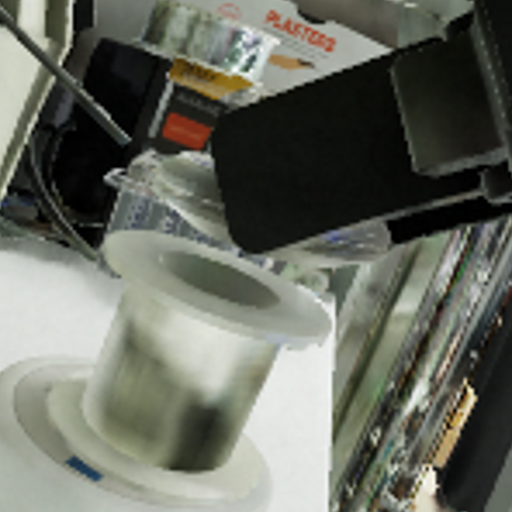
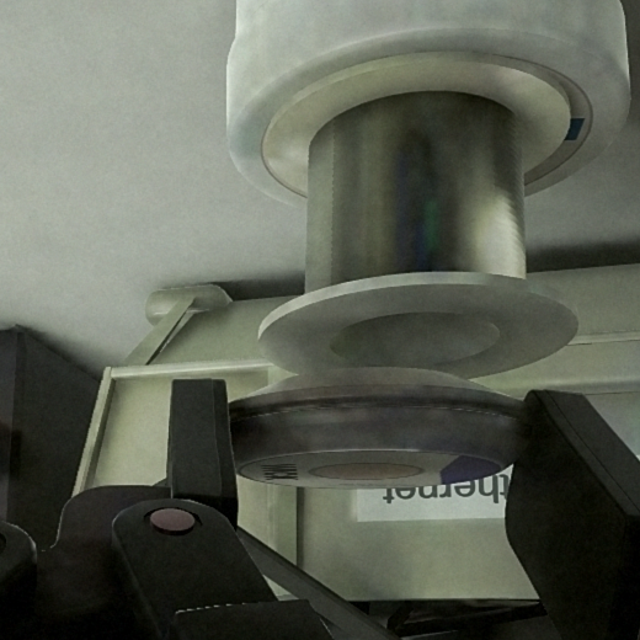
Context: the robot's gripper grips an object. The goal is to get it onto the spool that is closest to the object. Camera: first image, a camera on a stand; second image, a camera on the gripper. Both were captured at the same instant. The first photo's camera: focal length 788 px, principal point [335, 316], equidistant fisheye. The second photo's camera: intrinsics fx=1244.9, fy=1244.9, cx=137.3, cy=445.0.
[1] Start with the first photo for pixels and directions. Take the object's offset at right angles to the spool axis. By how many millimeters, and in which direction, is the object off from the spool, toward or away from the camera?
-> 5.2 mm away from the camera

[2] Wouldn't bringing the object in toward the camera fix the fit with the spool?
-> Yes

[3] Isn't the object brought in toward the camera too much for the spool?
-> No

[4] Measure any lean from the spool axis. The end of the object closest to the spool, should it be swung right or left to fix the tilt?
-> It should be swung left.

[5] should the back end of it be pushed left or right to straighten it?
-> right

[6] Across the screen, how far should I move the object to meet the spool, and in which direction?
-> 4.8 mm to the left
